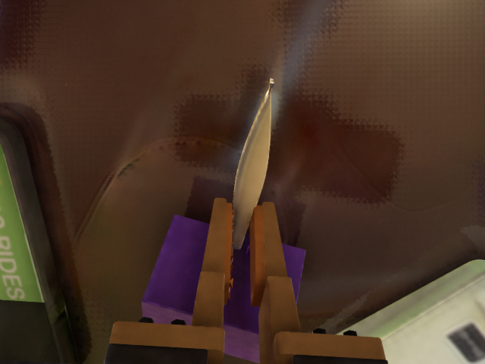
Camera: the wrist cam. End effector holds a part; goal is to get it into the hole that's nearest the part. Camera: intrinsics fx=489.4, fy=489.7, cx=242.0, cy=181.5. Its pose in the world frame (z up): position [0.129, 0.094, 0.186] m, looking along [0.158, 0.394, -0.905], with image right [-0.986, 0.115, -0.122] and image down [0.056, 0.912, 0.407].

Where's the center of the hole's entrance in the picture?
(259, 253)
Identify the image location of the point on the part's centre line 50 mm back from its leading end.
(259, 134)
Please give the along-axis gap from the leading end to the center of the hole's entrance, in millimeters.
3.1 mm
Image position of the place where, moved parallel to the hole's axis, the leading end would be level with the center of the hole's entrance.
(233, 251)
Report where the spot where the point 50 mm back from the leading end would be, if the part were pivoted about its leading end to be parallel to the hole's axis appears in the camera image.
(254, 168)
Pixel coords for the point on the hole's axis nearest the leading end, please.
(260, 249)
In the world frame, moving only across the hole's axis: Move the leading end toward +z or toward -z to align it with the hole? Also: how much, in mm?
-z, 1.6 mm
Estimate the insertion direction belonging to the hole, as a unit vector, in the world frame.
[0.29, 0.83, -0.48]
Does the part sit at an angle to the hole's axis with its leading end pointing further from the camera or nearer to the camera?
Nearer
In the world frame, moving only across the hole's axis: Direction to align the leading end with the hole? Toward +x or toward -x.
-x
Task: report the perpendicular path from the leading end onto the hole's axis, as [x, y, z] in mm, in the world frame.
[-9.4, 2.3, -1.6]
